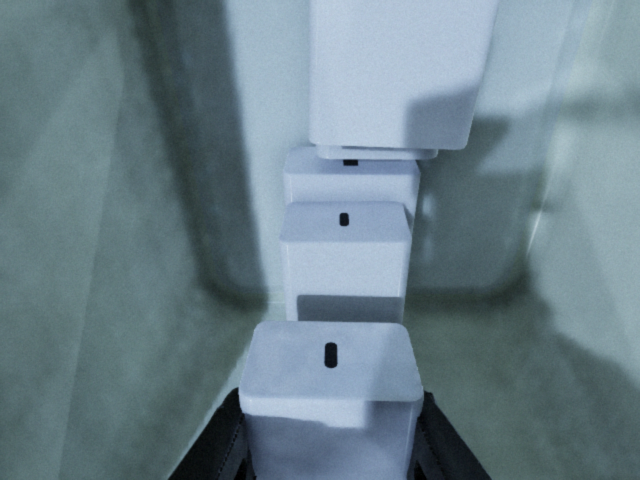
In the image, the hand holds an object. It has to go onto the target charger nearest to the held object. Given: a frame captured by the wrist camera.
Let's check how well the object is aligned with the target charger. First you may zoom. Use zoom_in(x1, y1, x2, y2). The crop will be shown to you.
zoom_in(130, 140, 470, 480)
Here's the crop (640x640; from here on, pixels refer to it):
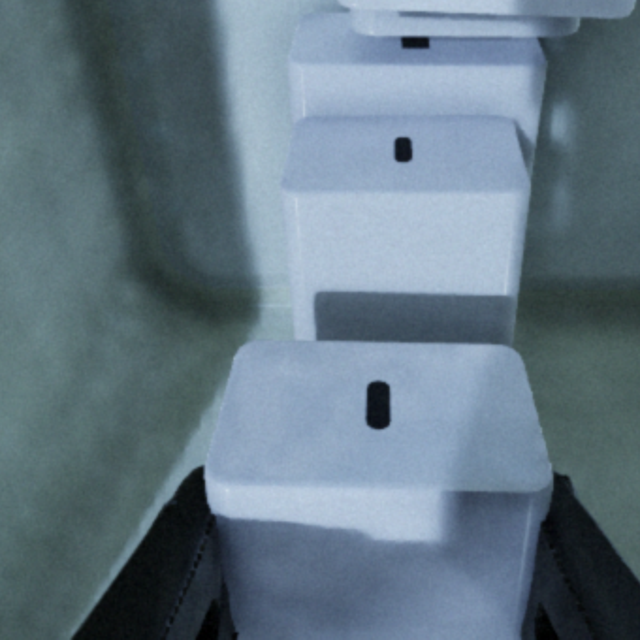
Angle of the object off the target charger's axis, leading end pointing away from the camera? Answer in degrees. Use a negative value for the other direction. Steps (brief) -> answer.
If it were straight, the object would be seen about 53° from end-on
It's seen about 46° from end-on
Its back end leans 53 - 46 = 7° nearer to the camera, so its leading end points further from the camera
=> 7
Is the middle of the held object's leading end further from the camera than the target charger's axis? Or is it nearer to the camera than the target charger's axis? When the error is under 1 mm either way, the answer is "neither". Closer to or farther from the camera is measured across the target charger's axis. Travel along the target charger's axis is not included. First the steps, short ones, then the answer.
Leading end at (376, 451), target charger at (403, 296)
Gap along the axis ≈ 23.8 mm
Pushed straight on, it lands at (379, 337)
Its miss has a component of 41.4 px further from the camera
Scale that way ≈ 4.23 px/mm
Offset = 41.4 / 4.23 = 9.8 mm
=> Further
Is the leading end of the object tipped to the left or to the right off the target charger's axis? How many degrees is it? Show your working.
Leading end at (376, 451)
20 mm back along its center line: (375, 570)
If it were straight, that would be at (373, 582)
The difference has a component of 2.5 px to the right
At about 7.81 px/mm, that's 2.5 / 7.81 = 0.3 mm
Its back end leans asin(0.3 / 20) = 1° that way, so its leading end points to the left
=> Left, 1 degree
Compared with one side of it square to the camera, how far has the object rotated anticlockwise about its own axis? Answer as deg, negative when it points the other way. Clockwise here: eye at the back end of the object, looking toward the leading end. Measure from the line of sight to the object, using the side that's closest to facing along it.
-1
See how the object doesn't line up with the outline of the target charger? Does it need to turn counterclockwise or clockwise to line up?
counterclockwise
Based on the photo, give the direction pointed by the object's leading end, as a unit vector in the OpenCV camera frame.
[0.03, -0.44, 0.90]
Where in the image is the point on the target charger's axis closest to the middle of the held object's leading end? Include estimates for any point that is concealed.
(404, 408)
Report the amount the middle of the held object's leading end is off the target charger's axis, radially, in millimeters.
10.6 mm
